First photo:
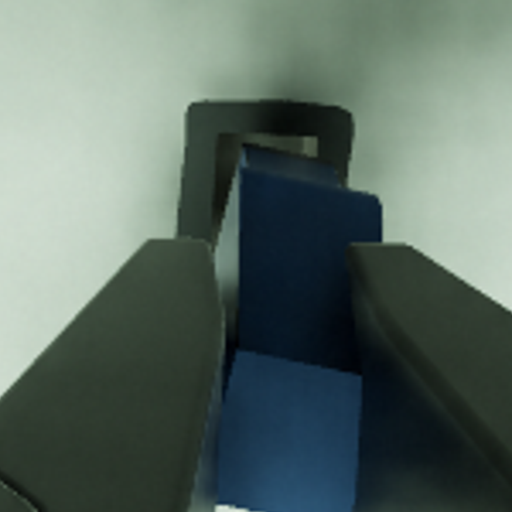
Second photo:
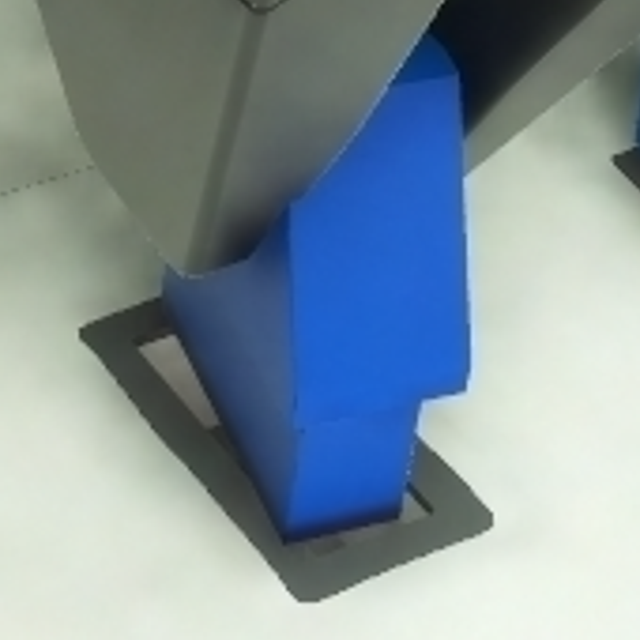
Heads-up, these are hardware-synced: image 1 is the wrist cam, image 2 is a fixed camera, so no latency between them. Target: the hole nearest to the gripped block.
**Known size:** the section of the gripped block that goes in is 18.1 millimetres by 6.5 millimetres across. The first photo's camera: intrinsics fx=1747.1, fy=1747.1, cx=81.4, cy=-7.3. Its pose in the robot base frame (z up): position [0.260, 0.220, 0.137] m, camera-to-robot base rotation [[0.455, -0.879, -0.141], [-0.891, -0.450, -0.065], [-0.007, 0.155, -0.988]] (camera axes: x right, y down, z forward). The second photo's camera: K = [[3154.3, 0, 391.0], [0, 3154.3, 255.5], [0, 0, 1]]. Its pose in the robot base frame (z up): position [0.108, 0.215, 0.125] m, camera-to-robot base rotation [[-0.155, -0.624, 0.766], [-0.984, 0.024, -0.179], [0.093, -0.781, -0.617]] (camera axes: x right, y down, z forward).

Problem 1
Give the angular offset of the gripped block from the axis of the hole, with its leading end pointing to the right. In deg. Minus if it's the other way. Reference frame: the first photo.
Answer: 2

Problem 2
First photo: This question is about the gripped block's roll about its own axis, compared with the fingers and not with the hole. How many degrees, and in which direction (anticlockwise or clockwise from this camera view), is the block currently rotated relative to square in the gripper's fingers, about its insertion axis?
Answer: 12°, clockwise

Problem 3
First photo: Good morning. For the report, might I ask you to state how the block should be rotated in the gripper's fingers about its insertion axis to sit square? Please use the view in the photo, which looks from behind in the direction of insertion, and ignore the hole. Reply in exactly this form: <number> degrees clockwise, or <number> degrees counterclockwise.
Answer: 12 degrees counterclockwise

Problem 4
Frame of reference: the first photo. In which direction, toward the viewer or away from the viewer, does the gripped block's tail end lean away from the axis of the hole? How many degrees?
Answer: away, 4°

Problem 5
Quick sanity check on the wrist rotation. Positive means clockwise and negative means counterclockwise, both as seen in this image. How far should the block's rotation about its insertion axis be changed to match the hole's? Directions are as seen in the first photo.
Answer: -9°

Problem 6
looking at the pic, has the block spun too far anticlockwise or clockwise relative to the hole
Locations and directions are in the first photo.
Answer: clockwise
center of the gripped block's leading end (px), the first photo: [257, 268]
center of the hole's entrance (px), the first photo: [259, 263]
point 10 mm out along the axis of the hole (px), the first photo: [273, 309]
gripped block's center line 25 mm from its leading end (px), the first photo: [290, 434]
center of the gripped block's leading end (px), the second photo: [277, 409]
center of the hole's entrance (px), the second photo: [279, 423]
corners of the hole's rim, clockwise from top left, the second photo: [127, 338], [246, 299], [439, 512], [315, 559]
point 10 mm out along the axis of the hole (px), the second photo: [293, 276]
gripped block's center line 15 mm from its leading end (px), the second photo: [308, 196]
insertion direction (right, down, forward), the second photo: [-0.09, 0.78, 0.62]
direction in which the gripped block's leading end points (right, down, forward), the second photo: [-0.13, 0.73, 0.67]
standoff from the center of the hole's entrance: 1.2 mm
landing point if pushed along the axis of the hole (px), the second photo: [275, 425]
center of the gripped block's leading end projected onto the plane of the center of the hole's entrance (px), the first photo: [255, 263]
